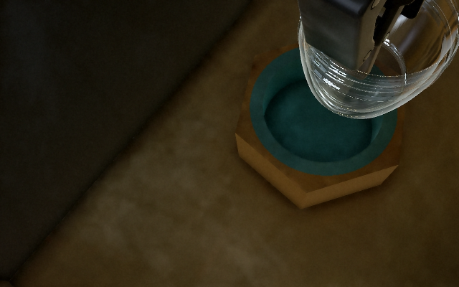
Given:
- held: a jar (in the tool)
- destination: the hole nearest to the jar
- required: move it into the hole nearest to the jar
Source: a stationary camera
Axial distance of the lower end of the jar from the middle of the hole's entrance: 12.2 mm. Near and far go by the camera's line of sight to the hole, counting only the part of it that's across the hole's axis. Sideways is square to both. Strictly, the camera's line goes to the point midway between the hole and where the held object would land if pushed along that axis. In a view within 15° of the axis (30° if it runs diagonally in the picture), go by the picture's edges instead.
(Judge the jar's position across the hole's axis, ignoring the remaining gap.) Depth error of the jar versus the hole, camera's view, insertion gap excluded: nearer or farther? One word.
farther
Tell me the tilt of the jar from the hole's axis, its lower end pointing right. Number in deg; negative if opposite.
-1.0
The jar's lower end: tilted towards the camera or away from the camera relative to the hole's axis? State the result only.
towards
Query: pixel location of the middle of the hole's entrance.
(322, 105)
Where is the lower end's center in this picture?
(355, 76)
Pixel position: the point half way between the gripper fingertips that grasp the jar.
(373, 40)
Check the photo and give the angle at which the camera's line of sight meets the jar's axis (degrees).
33.7°
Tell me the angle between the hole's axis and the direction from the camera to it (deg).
27.2°
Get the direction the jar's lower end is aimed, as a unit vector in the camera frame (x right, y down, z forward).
[0.05, 0.38, 0.92]
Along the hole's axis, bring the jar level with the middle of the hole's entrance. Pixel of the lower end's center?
(352, 85)
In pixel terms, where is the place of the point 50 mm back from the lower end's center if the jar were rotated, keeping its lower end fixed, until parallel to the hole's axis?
(373, 30)
